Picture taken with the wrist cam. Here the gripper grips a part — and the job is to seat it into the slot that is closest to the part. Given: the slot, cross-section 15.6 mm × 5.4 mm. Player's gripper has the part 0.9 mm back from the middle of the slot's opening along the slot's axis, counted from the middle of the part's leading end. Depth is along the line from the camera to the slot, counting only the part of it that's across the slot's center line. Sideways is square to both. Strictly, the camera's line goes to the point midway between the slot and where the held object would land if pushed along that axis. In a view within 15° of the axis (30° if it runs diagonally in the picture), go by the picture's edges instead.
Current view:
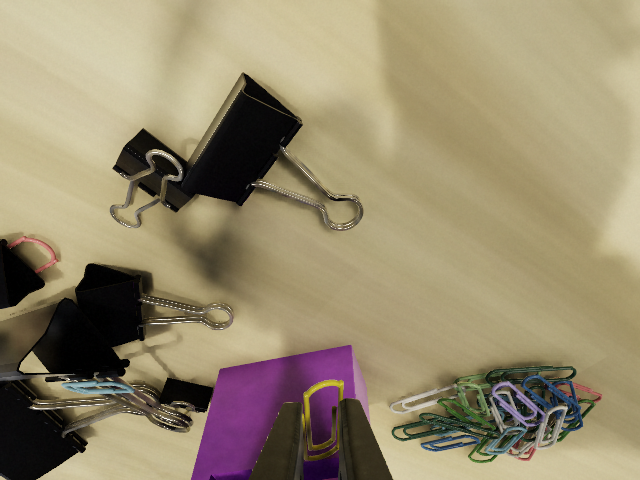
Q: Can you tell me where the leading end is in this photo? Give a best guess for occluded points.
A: (322, 457)
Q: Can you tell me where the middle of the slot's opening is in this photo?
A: (316, 470)
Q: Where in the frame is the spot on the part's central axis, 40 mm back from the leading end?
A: (320, 386)
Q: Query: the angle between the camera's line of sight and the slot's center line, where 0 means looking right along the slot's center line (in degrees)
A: 29°
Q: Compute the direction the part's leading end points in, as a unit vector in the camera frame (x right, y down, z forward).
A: [0.01, 0.77, 0.64]
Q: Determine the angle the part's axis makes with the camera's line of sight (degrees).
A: 20°
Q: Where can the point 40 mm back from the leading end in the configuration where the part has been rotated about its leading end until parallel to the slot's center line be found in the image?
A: (276, 377)
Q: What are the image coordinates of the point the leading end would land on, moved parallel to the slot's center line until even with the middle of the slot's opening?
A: (323, 458)
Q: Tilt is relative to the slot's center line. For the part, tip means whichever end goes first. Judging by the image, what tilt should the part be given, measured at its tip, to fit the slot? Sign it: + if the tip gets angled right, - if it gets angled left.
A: 10°
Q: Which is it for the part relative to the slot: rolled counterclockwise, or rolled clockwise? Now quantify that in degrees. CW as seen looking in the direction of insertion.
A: counterclockwise, 17°
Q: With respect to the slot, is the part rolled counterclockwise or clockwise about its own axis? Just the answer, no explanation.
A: counterclockwise
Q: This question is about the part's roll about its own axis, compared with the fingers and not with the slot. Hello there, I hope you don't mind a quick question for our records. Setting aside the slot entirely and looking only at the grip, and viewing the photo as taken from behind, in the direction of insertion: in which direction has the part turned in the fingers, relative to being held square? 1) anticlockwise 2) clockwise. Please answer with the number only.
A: 1
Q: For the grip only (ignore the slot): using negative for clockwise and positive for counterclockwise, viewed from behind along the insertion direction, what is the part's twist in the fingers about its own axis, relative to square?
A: 18°
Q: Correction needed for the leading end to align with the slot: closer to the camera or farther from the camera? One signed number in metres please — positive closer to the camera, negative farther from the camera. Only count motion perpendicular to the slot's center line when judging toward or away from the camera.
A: 0.0013
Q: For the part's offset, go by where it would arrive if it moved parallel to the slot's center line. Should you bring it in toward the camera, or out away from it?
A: In toward the camera
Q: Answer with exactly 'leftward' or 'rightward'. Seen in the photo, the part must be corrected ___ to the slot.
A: leftward
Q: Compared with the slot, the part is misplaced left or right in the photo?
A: Right
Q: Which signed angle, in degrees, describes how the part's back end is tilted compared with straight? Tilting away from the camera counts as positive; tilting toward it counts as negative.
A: -12°
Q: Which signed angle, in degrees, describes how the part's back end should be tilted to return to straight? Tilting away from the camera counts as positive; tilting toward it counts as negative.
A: +12°
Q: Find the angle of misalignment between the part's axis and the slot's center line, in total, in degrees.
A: 16°
